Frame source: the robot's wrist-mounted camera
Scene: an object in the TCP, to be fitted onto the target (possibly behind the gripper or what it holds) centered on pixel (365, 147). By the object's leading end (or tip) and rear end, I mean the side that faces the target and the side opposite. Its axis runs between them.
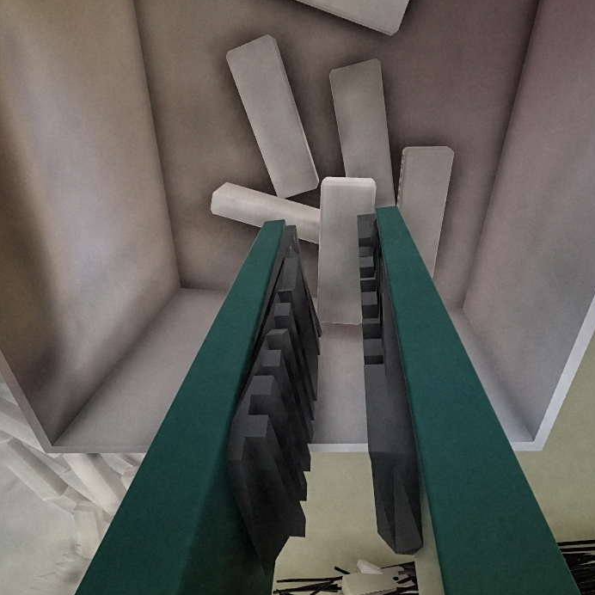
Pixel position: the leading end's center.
(343, 250)
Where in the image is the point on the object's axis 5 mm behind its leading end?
(343, 260)
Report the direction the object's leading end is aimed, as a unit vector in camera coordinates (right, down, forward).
[0.12, -0.48, 0.87]
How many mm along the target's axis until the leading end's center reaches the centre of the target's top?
Can't tell exactly when looking along the axis: probably 6 to 17 mm. A side view would help.
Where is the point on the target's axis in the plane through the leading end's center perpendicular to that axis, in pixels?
(368, 156)
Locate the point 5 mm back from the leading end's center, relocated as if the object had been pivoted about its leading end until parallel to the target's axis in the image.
(343, 260)
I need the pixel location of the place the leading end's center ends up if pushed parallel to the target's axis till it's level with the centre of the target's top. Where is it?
(343, 232)
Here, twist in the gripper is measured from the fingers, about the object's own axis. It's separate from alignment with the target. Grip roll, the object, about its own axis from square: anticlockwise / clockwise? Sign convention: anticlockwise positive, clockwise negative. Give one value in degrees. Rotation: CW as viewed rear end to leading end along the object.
-9
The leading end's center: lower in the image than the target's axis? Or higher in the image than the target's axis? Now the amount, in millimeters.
Lower, 20.1 mm
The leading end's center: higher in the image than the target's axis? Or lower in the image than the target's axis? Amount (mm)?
Lower, 20.1 mm
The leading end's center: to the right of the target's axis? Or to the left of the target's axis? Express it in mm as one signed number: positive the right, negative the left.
-3.6
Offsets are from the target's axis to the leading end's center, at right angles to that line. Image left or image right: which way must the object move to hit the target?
Image right
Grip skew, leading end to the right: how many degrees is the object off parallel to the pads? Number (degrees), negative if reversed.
1
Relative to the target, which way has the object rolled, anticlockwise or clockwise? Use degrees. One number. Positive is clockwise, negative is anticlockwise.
13
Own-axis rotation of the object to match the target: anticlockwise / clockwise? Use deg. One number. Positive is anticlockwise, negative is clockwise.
13
